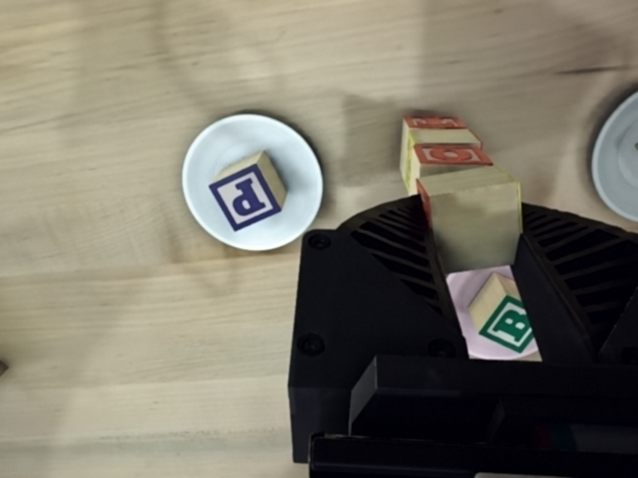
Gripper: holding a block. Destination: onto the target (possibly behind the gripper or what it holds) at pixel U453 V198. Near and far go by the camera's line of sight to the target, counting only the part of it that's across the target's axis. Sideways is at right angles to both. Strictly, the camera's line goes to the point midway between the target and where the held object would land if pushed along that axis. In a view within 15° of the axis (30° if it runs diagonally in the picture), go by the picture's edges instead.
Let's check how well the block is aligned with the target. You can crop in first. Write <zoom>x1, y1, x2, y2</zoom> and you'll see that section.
<zoom>400, 130, 530, 260</zoom>
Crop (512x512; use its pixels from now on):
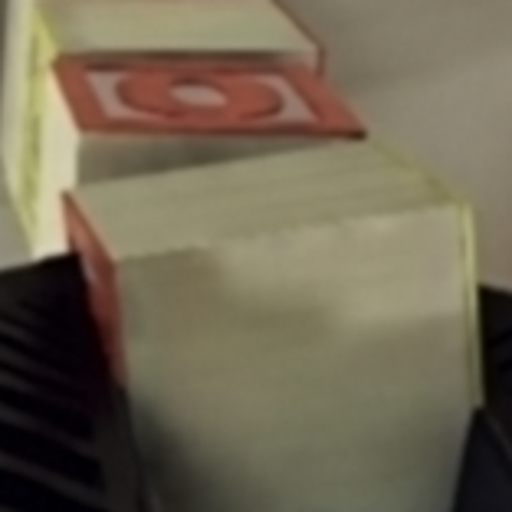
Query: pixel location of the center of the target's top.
(207, 269)
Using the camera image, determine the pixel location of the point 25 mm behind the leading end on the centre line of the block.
(289, 382)
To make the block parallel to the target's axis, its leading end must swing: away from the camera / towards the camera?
Towards
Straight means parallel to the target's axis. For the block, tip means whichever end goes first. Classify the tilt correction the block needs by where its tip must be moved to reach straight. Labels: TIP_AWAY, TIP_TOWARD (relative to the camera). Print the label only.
TIP_TOWARD
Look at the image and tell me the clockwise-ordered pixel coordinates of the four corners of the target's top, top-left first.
(76, 123), (371, 128), (332, 409), (54, 402)
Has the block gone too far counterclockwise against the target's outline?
Yes
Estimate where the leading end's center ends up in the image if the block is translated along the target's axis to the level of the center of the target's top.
(208, 268)
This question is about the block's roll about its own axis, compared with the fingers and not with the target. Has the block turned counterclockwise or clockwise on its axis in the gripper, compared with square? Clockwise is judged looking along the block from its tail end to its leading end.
Counterclockwise
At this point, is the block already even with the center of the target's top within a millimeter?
No
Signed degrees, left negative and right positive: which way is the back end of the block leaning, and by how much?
+3°
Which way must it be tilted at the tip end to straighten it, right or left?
right
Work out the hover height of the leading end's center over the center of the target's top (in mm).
11.8 mm
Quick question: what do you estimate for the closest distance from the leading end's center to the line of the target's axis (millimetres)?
0.1 mm
